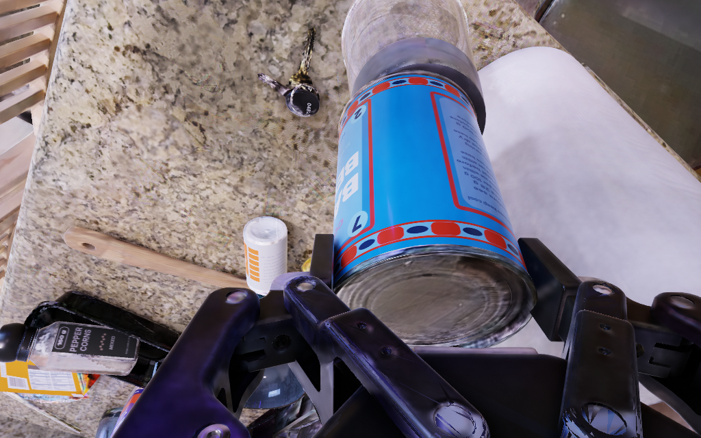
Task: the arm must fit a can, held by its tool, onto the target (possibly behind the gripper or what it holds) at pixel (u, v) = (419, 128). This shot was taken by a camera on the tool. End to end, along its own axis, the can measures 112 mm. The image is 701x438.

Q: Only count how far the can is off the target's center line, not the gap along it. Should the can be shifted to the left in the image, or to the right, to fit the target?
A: It should be shifted to the right.

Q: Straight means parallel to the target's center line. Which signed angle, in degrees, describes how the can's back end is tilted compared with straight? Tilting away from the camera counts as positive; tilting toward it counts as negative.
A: +6°
